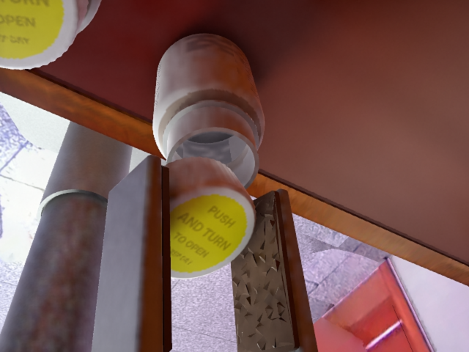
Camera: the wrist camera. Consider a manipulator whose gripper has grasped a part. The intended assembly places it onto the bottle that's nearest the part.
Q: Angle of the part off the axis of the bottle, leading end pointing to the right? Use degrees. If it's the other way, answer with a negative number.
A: -17

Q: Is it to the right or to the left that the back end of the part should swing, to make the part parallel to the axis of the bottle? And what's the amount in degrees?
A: 17° left

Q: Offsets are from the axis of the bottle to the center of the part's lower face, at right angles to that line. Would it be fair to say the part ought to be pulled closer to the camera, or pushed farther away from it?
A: pulled

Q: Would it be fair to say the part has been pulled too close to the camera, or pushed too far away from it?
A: pushed

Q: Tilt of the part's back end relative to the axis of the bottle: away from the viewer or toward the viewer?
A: Toward

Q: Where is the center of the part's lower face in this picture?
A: (186, 206)

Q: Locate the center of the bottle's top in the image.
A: (213, 166)

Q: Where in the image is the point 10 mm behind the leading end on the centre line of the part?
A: (196, 225)

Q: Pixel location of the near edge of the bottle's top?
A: (211, 126)

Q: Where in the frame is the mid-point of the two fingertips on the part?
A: (201, 193)

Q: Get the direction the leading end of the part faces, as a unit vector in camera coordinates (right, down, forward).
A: [-0.38, -0.53, 0.75]

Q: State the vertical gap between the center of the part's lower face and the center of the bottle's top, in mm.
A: 10.0

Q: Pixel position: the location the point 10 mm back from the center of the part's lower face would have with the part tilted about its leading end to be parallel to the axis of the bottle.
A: (187, 228)

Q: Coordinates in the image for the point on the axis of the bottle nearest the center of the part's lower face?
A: (215, 185)
